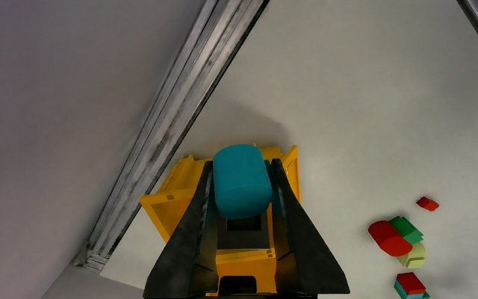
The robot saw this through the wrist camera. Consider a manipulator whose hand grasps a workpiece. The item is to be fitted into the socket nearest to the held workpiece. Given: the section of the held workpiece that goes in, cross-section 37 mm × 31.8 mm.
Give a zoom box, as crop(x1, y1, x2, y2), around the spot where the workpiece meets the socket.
crop(170, 120, 300, 250)
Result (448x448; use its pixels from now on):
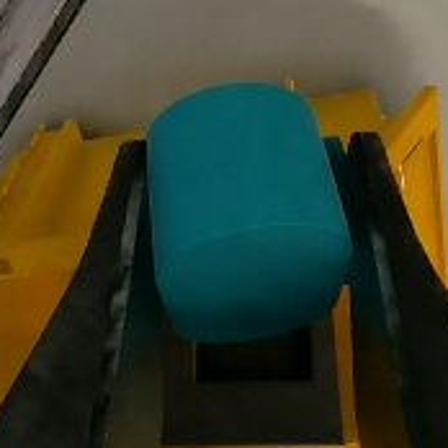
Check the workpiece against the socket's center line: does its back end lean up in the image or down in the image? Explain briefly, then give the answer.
Leading end at (246,279)
50 mm back along its center line: (242,186)
If it were straight, that would be at (239,209)
The difference has a component of 23.5 px up in the image
At about 4.7 px/mm, that's 23.5 / 4.7 = 5.0 mm
Its back end leans asin(5.0 / 50) = 6° that way, so its leading end points down in the image
Final answer: up
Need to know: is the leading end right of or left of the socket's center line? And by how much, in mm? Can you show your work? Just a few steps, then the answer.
Leading end at (246,279), socket at (251,324)
Gap along the axis ≈ 66.3 mm
Pushed straight in, it lands at (251,329)
Its miss has a component of 0.2 px left
Scale that way ≈ 2.77 px/mm
Offset = 0.2 / 2.77 = 0.1 mm
Final answer: 0.1 mm left
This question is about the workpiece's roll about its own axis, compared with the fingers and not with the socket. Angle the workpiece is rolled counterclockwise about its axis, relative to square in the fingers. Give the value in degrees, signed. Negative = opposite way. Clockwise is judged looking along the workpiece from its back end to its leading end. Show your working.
Across its leading end, its midline runs from (218,283) to (274,274)
Square in the fingers, that would run from (218,279) to (274,278)
So it's rolled about 9° counterclockwise
Final answer: 9
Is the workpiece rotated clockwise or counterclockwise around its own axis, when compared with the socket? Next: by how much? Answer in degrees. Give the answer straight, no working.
9 degrees counterclockwise
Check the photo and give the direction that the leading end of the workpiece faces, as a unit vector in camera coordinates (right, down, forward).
[0.03, 0.60, 0.80]
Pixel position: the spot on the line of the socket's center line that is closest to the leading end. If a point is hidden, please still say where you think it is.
(246,272)
